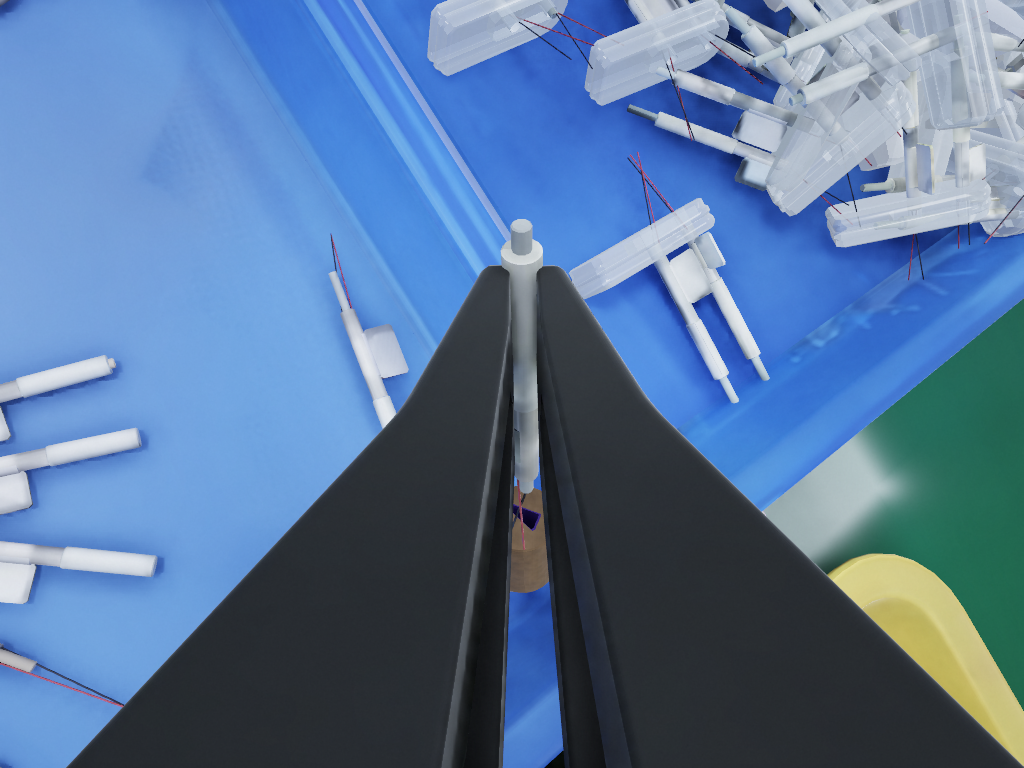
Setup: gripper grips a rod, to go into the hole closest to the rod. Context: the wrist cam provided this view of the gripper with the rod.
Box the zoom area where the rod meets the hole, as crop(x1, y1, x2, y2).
crop(440, 480, 580, 620)
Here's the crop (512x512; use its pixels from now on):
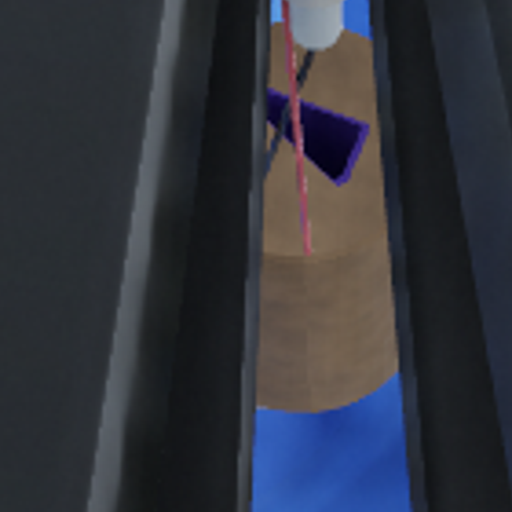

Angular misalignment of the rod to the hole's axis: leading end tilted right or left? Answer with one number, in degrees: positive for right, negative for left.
-0.2

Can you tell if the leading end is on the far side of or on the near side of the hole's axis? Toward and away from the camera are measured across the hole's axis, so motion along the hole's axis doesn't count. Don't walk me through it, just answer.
near side

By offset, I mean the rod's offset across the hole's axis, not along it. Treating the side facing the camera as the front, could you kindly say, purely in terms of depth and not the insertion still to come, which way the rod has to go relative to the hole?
Toward the back
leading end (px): [275, 241]
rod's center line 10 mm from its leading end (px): [271, 155]
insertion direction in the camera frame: [0.03, 0.65, 0.76]
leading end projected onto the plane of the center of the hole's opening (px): [276, 264]
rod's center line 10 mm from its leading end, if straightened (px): [270, 152]
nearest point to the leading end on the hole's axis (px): [295, 110]
